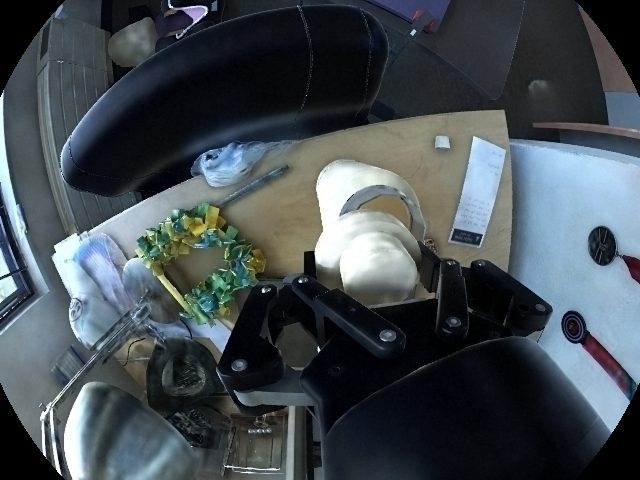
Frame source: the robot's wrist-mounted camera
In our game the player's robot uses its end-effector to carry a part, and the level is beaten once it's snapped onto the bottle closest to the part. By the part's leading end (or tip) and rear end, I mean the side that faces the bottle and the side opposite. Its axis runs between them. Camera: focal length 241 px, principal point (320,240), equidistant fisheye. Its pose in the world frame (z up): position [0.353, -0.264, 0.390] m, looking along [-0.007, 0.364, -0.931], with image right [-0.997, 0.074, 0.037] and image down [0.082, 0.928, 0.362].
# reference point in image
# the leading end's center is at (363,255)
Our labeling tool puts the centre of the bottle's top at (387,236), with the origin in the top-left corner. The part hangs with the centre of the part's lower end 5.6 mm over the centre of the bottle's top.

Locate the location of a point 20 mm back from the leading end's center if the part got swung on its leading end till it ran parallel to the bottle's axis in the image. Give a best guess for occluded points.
(370,268)
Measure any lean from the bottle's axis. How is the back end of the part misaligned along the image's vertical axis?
Tilted down
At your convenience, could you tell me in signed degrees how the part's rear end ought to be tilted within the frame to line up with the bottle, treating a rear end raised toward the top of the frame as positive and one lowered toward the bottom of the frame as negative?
+5.2°
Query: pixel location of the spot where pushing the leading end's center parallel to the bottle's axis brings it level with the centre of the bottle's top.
(362,251)
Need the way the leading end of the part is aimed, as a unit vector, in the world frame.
[0.00, -0.09, -1.00]
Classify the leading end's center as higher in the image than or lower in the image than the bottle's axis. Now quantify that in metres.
0.012 m lower
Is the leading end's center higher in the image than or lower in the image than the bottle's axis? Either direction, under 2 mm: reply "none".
lower
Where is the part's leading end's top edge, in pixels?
(368,208)
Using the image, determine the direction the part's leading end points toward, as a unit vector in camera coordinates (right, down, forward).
[-0.04, -0.45, 0.89]
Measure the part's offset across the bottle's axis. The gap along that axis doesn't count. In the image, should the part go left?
No
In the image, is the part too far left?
Yes
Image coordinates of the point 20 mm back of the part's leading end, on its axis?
(370,270)
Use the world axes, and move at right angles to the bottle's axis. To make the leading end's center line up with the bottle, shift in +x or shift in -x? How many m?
0.019 m -x
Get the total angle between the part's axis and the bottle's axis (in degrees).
5.2
